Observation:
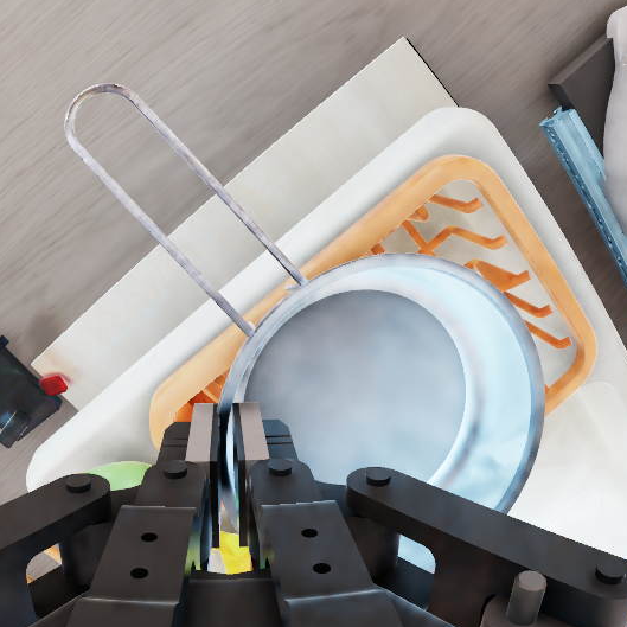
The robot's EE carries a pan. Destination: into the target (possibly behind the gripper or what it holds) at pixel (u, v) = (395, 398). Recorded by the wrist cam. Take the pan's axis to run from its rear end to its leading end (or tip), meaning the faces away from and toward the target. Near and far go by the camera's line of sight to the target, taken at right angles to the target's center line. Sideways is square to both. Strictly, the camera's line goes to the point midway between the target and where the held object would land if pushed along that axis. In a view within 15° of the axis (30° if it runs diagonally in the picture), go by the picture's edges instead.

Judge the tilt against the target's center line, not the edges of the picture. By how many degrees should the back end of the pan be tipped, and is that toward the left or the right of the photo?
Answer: 12°, toward the left.
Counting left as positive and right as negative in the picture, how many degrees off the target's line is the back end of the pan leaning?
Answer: -12°
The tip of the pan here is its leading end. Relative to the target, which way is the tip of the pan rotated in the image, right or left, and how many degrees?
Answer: Left, 12 degrees
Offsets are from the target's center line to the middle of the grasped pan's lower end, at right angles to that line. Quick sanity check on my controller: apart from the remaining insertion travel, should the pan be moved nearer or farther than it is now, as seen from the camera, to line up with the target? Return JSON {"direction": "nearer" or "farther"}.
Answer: {"direction": "farther"}
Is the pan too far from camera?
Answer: No
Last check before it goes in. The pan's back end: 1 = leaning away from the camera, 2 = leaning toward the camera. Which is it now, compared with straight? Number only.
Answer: 2
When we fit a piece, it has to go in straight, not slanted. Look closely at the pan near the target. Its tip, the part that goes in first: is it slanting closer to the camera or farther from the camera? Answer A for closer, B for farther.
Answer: B
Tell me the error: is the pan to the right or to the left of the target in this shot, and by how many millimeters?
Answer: To the left, 12.2 millimeters
